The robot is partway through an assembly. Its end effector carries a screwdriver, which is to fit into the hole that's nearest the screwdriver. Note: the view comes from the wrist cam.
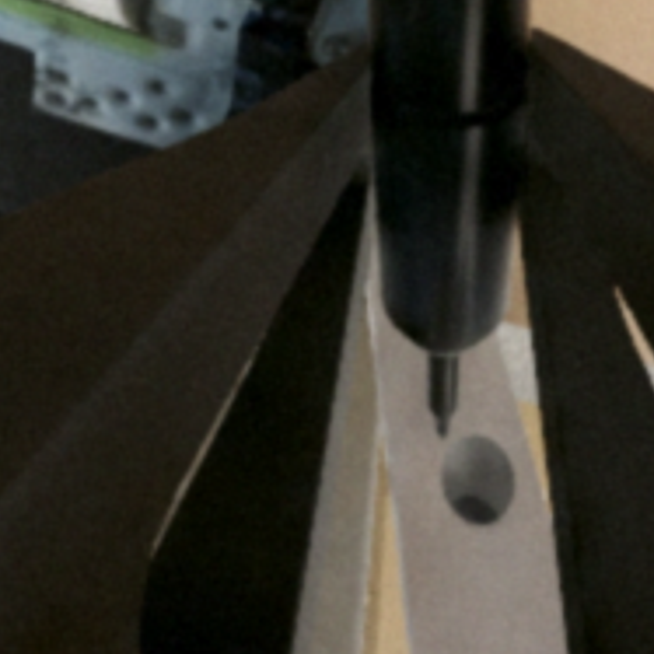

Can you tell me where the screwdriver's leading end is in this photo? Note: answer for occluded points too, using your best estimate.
(442, 437)

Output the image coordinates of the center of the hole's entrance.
(478, 477)

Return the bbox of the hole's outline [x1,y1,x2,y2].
[441, 434, 515, 525]

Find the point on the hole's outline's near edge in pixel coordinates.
(475, 524)

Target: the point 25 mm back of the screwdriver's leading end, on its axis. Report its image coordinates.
(443, 344)

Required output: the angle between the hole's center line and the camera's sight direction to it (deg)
19

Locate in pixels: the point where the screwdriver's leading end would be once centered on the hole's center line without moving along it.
(482, 438)

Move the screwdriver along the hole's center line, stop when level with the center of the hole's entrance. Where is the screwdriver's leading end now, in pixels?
(441, 476)

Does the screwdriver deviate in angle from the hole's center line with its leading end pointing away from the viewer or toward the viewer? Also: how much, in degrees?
7° toward

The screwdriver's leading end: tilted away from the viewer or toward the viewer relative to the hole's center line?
toward

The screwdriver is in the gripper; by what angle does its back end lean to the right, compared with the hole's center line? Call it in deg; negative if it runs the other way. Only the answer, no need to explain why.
-1
